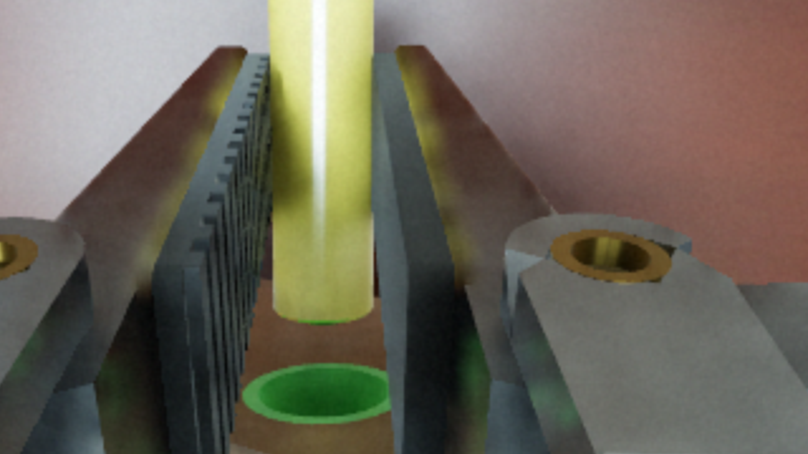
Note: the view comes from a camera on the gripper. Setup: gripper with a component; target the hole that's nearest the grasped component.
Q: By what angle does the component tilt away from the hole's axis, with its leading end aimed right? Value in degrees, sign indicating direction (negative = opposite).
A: -1
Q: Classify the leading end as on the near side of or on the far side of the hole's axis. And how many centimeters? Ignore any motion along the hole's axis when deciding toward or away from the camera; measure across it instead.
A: 0.93 cm to the far side
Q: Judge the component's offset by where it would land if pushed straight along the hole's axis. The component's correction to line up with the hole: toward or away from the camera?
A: Toward
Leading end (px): (323, 320)
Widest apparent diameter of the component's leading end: 91 px
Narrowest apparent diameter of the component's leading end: 25 px
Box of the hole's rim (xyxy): [258, 368, 389, 417]
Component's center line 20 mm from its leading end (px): (322, 180)
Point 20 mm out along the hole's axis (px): (320, 242)
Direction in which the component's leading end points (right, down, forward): [0.00, 0.98, 0.17]
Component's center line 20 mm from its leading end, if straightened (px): (319, 180)
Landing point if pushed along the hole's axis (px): (324, 366)
